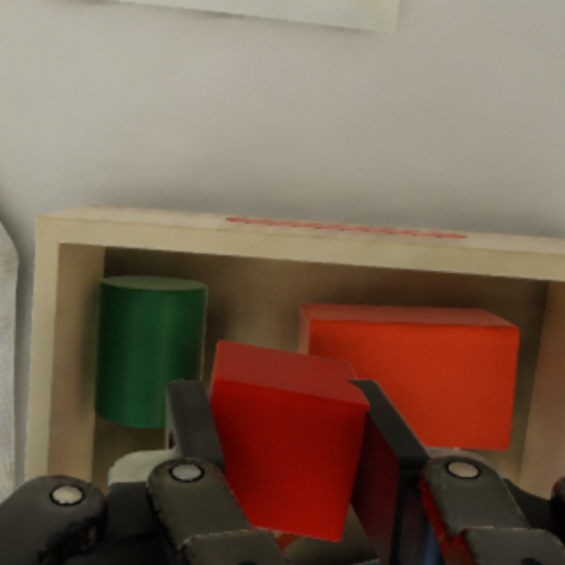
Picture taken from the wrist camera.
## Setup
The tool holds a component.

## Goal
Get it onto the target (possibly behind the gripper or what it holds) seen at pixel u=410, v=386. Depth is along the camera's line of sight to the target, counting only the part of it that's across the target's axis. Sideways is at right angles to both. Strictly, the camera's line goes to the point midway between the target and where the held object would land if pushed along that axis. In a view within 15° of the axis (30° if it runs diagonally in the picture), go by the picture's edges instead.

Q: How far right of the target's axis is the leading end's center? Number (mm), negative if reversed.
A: -30

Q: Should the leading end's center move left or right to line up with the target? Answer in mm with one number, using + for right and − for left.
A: 30

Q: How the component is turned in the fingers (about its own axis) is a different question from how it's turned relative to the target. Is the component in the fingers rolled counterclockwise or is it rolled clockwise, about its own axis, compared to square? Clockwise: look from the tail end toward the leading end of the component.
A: clockwise

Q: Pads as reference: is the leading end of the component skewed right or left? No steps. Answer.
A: right

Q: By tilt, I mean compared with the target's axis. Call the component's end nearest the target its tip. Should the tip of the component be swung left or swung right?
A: It should be swung left.

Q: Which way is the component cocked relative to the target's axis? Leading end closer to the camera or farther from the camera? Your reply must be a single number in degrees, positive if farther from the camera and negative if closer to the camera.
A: -4.1

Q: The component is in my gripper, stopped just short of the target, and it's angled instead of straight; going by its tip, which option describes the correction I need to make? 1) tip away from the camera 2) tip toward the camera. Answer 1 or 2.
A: 1

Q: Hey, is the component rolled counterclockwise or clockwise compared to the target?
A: clockwise

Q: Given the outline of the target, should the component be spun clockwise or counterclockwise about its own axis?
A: counterclockwise

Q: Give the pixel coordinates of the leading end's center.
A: [272, 409]

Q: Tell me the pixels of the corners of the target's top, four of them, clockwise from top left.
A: [309, 321], [522, 328], [510, 452], [303, 442]

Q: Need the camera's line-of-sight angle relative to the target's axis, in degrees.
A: 18.4

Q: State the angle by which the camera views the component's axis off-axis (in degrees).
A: 20.7

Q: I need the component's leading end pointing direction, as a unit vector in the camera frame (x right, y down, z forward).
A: [0.11, -0.24, 0.97]

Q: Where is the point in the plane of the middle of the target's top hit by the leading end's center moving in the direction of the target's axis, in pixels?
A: [270, 398]

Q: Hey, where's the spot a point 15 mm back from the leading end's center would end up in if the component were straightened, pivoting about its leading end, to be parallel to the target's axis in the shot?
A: [275, 429]
